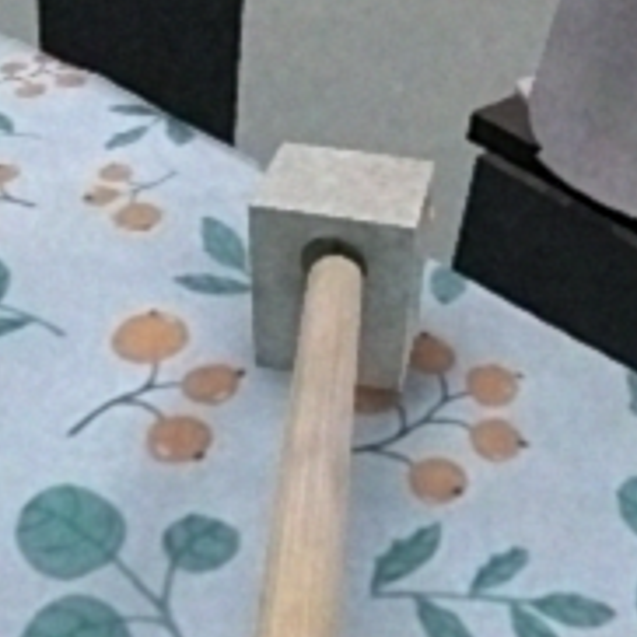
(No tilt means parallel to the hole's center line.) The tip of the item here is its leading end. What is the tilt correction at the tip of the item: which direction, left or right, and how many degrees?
Right, 8°
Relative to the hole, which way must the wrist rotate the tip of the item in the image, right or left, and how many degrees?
Right, 8 degrees
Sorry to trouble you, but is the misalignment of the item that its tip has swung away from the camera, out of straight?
Yes
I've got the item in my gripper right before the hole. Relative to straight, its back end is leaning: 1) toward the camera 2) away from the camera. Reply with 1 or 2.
1
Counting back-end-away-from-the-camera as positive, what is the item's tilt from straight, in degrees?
-6 degrees
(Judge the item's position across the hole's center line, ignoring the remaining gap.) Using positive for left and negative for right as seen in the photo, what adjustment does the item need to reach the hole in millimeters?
+2.2 mm
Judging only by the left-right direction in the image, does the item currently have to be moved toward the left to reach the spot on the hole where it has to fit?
Yes
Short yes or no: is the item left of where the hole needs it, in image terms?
No
